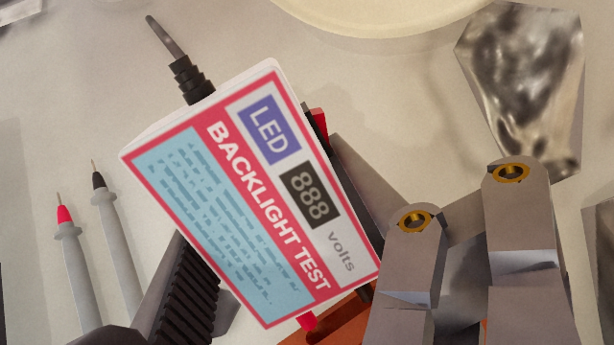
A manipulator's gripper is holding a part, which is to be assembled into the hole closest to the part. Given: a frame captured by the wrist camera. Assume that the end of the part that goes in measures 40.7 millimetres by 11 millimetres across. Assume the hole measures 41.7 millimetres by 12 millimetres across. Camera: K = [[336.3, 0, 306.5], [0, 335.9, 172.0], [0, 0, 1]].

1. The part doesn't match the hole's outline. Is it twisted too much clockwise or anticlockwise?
clockwise
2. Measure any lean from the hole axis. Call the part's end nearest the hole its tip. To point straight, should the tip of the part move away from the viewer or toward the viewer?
toward
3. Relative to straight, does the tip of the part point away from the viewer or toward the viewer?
away
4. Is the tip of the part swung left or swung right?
It's swung left.
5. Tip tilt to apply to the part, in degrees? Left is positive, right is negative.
-2°
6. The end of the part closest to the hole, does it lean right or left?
It leans left.
